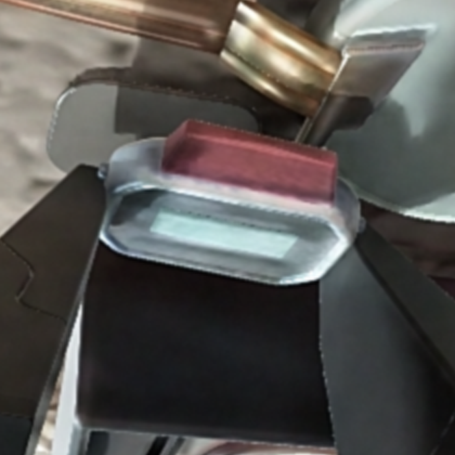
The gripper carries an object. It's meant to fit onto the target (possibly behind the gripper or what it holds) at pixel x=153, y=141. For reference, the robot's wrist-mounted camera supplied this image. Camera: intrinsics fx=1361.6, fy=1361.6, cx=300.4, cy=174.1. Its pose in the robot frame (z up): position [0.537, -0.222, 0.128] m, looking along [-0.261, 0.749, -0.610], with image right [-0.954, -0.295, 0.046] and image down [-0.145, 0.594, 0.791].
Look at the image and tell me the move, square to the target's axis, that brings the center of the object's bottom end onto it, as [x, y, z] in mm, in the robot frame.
[10.0, 4.3, 0.0]
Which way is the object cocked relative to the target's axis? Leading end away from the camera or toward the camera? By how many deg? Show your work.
If it were straight, the object would be seen about 53° from end-on
It's seen about 65° from end-on
Its back end leans 65 - 53 = 12° away from the camera, so its leading end points toward the camera
=> Toward, 12°
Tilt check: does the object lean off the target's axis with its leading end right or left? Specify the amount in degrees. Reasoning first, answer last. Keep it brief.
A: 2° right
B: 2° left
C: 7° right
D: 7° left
Leading end at (228, 190)
10 mm back along its center line: (219, 255)
If it were straight, that would be at (229, 248)
The difference has a component of 9.2 px left
At about 7.29 px/mm, that's 9.2 / 7.29 = 1.3 mm
Its back end leans asin(1.3 / 10) = 7° that way, so its leading end points right
=> C
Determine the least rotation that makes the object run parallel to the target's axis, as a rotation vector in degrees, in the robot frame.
[13, -4, 0]
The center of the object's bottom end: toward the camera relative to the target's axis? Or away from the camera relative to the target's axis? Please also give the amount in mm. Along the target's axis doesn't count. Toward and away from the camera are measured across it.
Toward, 1.9 mm
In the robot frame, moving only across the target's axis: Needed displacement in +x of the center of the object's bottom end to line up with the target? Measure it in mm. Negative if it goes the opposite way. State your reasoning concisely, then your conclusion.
Move right ≈ -10.7 mm, along [-0.97, -0.23, 0.00]
Move away from the camera ≈ 1.9 mm, along [-0.23, 0.97, 0.00]
x: -10.7 × -0.97 + 1.9 × -0.23 = 9.9 mm
=> 9.9
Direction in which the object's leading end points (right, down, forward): [0.09, -0.89, 0.44]
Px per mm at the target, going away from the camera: 4.3
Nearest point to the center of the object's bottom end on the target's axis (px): (152, 198)
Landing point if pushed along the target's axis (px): (227, 134)
